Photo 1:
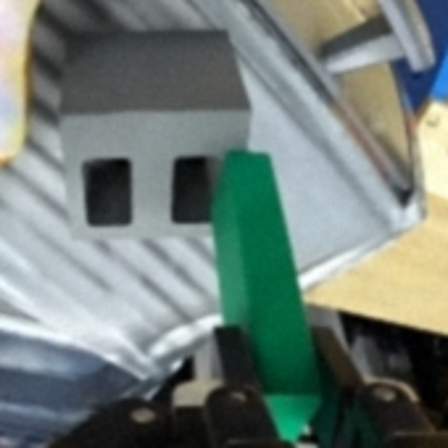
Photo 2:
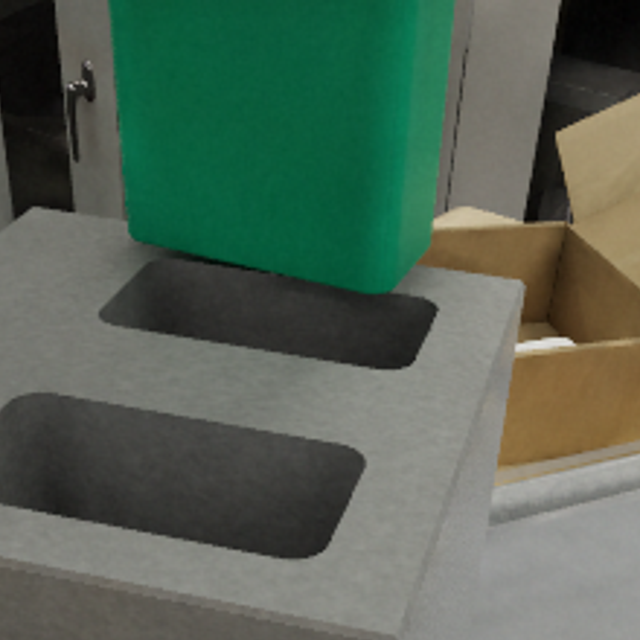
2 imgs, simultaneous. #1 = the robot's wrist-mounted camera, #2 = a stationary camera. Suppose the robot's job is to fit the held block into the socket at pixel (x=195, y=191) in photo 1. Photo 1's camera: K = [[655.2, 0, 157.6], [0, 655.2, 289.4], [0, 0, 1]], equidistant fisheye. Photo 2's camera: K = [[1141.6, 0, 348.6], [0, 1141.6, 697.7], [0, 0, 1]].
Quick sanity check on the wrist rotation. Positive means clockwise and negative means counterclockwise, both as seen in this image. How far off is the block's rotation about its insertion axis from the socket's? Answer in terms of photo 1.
7.3°

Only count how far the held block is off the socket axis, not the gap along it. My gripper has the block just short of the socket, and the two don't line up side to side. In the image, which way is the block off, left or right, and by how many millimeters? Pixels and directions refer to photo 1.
Right, 15 mm

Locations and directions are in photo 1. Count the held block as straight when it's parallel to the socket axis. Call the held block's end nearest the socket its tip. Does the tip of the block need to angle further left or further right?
Further left
